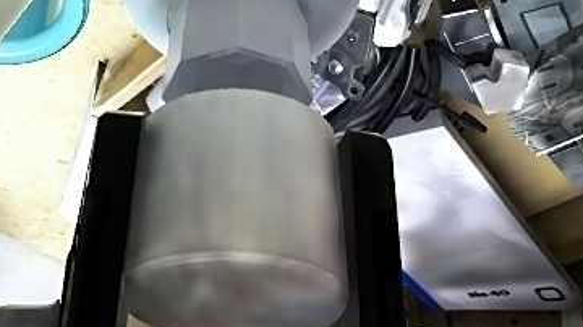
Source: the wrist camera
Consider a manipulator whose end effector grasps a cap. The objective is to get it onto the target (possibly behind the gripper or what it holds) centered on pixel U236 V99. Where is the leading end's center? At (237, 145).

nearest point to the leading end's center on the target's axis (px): (234, 151)
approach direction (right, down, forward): [0.03, -0.67, 0.74]
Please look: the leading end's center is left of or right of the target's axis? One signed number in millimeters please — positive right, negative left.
0.4
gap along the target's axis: 11.2 mm
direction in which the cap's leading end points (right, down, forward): [0.04, -0.73, 0.68]
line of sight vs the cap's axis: 59 degrees
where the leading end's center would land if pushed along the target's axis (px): (238, 93)
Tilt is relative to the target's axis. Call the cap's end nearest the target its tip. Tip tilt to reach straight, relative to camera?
5° away from the camera.
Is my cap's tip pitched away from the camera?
No.
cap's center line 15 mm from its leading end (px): (234, 233)
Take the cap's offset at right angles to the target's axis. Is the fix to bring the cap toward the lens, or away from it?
Away from the lens, 1.6 mm.
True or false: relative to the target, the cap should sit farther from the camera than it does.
True
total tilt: 5 degrees
